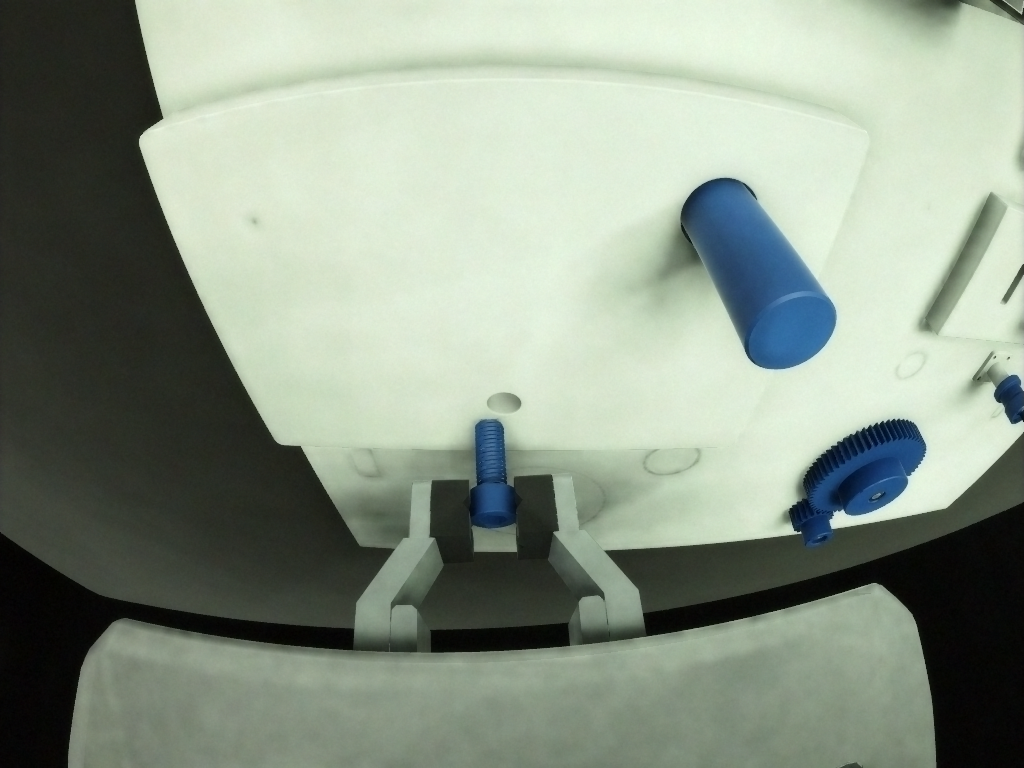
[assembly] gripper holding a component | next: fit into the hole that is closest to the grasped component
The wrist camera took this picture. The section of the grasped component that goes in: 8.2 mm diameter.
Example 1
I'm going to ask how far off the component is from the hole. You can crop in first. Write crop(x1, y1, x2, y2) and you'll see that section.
crop(380, 350, 590, 560)
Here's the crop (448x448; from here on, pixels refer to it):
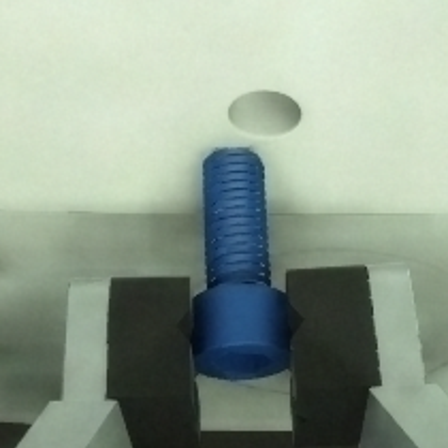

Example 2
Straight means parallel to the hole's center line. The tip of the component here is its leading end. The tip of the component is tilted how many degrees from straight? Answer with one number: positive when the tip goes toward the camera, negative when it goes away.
+6°

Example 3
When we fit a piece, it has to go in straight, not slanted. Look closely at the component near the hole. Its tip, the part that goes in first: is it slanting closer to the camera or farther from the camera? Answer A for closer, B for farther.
A

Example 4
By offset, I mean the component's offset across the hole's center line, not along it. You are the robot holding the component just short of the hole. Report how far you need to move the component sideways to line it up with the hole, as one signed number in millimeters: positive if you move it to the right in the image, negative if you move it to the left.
+3.9 mm

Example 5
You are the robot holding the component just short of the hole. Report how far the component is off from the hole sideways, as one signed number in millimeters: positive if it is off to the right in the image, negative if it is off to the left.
-3.9 mm

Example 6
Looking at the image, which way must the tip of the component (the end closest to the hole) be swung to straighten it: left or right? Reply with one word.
right

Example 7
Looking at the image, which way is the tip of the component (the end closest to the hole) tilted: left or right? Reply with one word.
left

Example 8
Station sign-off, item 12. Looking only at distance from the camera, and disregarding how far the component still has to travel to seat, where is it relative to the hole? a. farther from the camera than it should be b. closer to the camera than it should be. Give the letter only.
a

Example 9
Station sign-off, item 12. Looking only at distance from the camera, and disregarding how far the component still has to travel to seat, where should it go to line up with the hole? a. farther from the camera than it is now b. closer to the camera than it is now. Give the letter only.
b

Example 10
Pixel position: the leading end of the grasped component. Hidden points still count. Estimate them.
(233, 163)

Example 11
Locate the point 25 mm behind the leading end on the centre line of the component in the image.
(243, 339)

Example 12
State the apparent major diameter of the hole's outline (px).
71 px

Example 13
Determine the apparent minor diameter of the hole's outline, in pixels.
46 px

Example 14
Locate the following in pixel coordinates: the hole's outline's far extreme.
(263, 138)

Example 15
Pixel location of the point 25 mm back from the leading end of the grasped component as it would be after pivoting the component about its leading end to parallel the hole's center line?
(227, 330)

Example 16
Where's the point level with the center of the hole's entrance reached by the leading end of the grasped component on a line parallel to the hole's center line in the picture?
(233, 157)
